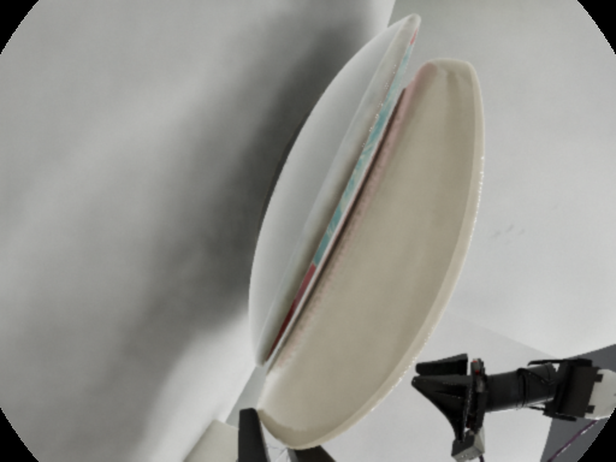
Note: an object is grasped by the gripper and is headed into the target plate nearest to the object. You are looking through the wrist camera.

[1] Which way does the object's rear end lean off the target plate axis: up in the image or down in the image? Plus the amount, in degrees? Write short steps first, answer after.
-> Leading end at (336, 233)
20 mm back along its center line: (368, 248)
If it were straight, that would be at (368, 248)
The difference has a component of 0.2 px down in the image
At about 1.75 px/mm, that's 0.2 / 1.75 = 0.1 mm
Its rear end leans asin(0.1 / 20) = 0° that way
Final answer: 0°
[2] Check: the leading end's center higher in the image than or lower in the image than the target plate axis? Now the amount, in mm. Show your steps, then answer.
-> Leading end at (336, 233), target plate at (349, 195)
Gap along the axis ≈ 2.9 mm
Pushed straight in, it lands at (332, 230)
Its miss has a component of 39.0 px down in the image
Scale that way ≈ 1.66 px/mm
Offset = 39.0 / 1.66 = 23.5 mm
Final answer: 23.5 mm lower
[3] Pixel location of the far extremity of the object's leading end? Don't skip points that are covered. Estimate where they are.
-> (340, 225)
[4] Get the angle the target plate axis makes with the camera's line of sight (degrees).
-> 89
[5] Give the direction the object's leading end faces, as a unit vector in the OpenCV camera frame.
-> [-0.89, -0.43, 0.11]
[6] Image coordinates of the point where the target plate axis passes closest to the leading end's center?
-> (353, 197)
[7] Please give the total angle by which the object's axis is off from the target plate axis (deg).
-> 0
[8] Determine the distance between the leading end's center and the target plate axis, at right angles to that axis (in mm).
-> 29.6
